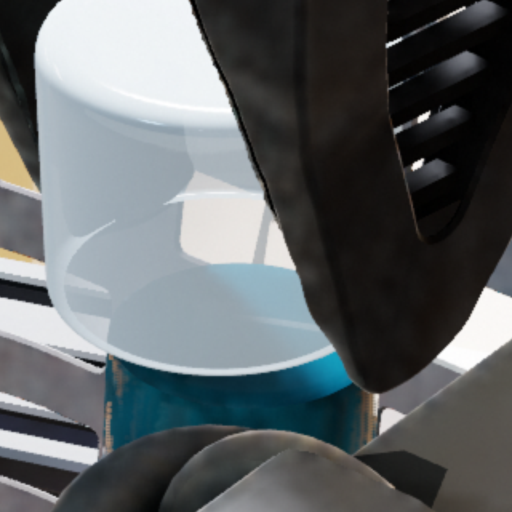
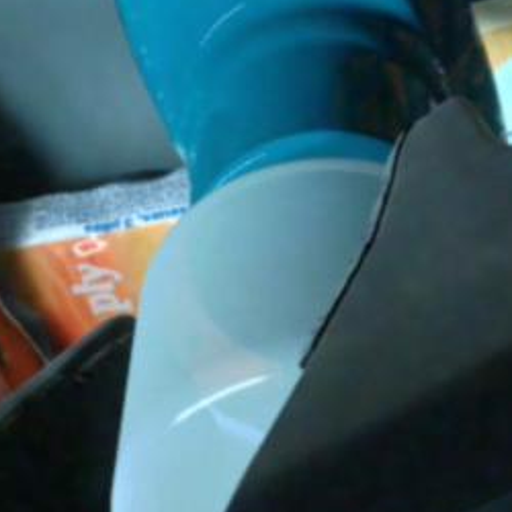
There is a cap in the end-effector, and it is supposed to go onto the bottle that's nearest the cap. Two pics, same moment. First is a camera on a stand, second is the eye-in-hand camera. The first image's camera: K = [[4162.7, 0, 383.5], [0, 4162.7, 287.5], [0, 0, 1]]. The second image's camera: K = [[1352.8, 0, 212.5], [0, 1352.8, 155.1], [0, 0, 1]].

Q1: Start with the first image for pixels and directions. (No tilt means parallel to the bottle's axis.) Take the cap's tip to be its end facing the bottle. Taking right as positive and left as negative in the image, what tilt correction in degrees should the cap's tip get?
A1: -2°

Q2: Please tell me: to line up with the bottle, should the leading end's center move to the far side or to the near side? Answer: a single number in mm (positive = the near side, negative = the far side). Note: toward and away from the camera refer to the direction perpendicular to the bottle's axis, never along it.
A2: -0.4

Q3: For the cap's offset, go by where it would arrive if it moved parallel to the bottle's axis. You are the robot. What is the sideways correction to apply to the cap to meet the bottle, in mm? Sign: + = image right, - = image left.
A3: +2.3 mm
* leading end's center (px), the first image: (222,280)
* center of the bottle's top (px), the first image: (244,325)
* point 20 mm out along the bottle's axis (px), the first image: (251,140)
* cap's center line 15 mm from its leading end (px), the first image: (220,144)
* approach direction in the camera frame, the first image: [-0.05, 0.86, 0.52]
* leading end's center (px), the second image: (325,314)
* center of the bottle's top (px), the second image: (325,262)
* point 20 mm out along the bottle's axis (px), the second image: (331,397)
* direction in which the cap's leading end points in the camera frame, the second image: [0.03, -0.50, 0.87]
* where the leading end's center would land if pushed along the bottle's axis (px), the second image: (323,283)
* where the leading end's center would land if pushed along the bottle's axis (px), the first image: (220,326)
